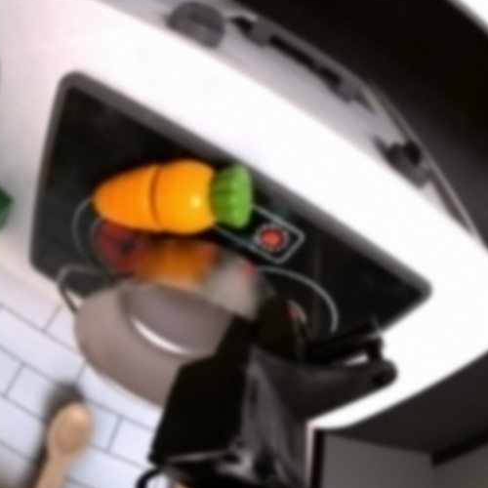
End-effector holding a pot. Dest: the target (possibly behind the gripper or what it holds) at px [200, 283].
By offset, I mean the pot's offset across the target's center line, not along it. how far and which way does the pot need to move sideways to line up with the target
1.8 mm left

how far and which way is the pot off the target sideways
1.8 mm right

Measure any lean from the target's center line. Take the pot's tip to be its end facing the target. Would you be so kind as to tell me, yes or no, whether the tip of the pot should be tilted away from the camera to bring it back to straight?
No

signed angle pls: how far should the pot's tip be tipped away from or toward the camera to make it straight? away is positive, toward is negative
-5°
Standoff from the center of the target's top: 2.53 cm

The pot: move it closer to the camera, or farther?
Farther

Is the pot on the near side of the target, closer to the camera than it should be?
Yes
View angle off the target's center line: 48°
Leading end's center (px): [196, 303]
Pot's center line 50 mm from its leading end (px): [175, 365]

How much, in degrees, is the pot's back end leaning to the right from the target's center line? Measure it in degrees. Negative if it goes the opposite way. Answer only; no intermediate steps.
1

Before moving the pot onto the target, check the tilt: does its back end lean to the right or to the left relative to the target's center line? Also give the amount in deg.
Right, 1°
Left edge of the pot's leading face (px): [123, 276]
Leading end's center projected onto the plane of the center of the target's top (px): [205, 277]
